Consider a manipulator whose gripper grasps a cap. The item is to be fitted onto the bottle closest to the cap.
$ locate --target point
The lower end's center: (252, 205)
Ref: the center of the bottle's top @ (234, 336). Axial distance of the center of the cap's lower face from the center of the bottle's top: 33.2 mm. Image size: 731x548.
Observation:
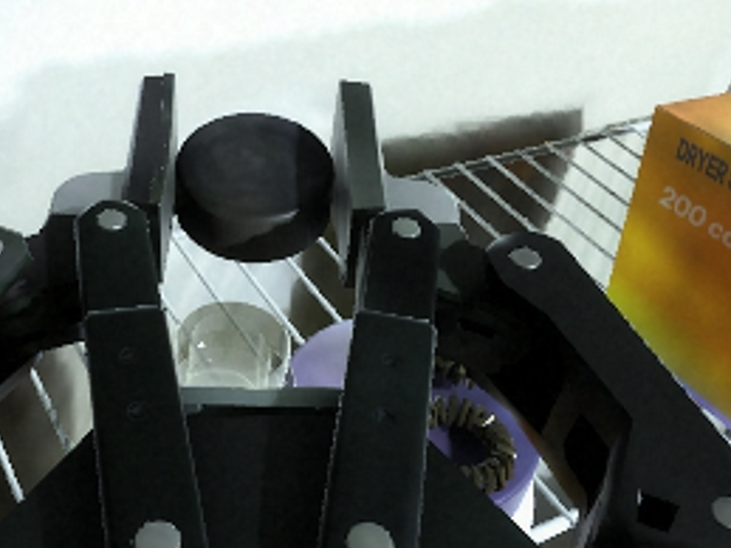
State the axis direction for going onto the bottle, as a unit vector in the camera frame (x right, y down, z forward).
[-0.12, 0.80, 0.59]

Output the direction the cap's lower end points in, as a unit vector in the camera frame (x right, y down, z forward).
[-0.04, 0.69, 0.72]

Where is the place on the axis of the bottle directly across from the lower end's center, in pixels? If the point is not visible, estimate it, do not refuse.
(252, 211)

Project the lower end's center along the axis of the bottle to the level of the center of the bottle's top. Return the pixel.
(235, 330)

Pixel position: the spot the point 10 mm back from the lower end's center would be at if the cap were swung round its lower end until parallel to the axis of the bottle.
(258, 162)

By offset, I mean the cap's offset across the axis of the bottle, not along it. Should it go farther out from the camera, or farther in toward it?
Farther in toward the camera, 2.0 mm.

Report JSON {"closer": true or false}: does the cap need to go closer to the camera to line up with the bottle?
{"closer": true}

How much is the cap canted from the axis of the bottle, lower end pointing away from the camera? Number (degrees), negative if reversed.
+10

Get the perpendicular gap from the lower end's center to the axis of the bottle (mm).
2.0
